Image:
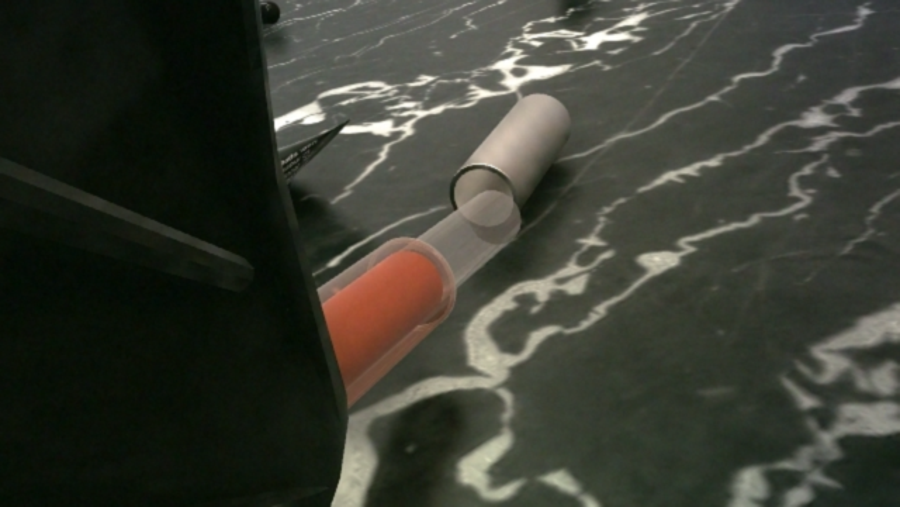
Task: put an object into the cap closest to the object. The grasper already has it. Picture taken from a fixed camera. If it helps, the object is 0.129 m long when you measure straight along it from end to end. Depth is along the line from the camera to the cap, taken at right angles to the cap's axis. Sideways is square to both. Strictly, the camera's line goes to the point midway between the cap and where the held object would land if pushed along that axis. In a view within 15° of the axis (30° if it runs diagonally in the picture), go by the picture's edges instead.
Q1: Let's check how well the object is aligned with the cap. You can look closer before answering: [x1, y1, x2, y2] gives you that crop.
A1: [370, 130, 590, 350]
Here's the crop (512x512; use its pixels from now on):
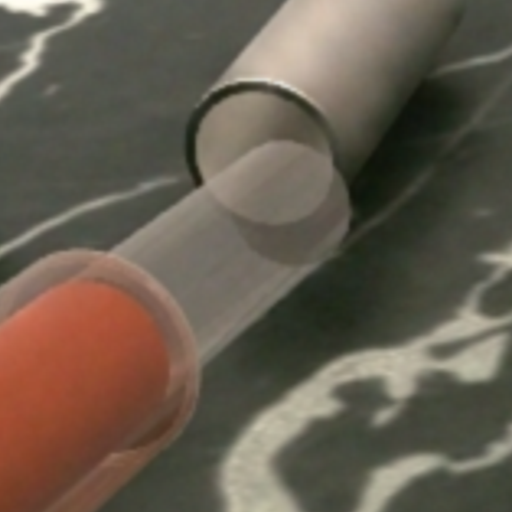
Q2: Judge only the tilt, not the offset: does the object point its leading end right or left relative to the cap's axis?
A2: right
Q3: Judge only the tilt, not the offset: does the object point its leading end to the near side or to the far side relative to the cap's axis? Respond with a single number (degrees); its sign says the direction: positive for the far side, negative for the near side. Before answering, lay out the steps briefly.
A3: If it were straight, the object would be seen about 33° from end-on
It's seen about 27° from end-on
Its back end leans 33 - 27 = 6° to the near side, so its leading end points to the far side
Answer: 6
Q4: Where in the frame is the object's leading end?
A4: [288, 204]
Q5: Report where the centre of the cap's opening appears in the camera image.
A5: [263, 158]
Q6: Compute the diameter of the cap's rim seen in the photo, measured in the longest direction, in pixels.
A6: 145 px
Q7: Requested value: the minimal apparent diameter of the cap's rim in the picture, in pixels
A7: 123 px
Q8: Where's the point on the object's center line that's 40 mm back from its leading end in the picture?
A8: [75, 374]
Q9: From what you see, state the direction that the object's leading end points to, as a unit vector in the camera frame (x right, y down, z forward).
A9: [0.39, -0.31, 0.87]
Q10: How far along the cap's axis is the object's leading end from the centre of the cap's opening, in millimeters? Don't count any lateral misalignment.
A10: 3.5 mm
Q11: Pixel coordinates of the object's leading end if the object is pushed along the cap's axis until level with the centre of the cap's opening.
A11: [302, 185]
